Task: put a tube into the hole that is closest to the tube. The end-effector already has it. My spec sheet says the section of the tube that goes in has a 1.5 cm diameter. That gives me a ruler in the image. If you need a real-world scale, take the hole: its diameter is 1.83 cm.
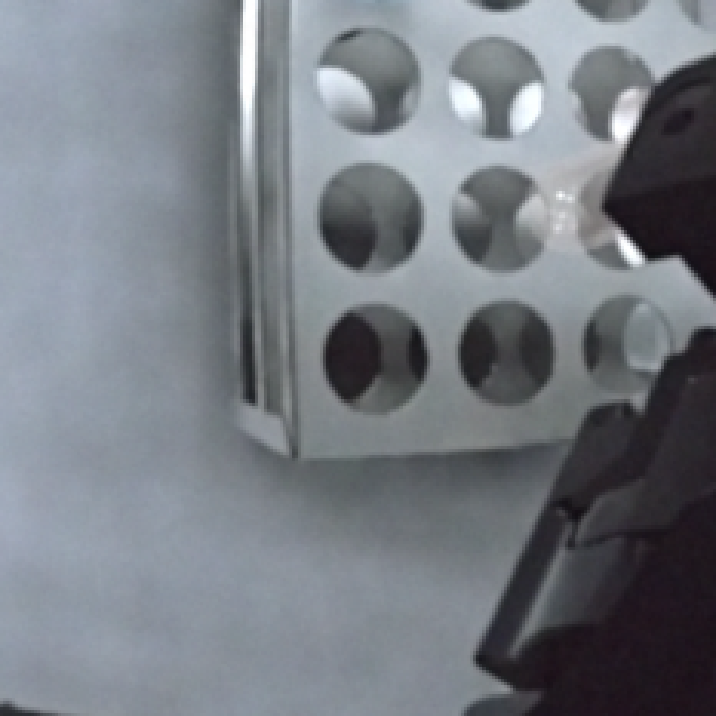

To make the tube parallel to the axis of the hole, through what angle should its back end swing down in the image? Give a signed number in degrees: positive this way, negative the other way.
6.9
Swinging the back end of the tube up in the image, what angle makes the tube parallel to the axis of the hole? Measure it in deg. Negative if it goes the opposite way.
-6.9
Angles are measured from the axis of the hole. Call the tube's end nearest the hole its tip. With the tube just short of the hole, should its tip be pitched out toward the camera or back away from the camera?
Back away from the camera
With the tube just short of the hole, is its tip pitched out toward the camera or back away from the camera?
Out toward the camera
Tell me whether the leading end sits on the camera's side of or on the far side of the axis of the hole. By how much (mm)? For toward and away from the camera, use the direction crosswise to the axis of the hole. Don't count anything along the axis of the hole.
Far side, 3 mm
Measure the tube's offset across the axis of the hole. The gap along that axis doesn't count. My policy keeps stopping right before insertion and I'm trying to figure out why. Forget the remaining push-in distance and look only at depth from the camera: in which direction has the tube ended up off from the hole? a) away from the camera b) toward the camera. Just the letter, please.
a
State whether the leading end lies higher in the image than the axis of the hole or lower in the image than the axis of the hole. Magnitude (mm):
Lower, 1 mm
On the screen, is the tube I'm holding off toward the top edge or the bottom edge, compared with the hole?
bottom
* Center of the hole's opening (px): (501, 220)
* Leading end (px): (538, 220)
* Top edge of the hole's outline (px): (489, 168)
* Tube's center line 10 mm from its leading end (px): (583, 202)
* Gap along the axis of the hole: 9 mm
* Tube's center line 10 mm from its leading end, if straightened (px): (562, 214)
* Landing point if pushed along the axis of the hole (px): (517, 224)
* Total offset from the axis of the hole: 3 mm
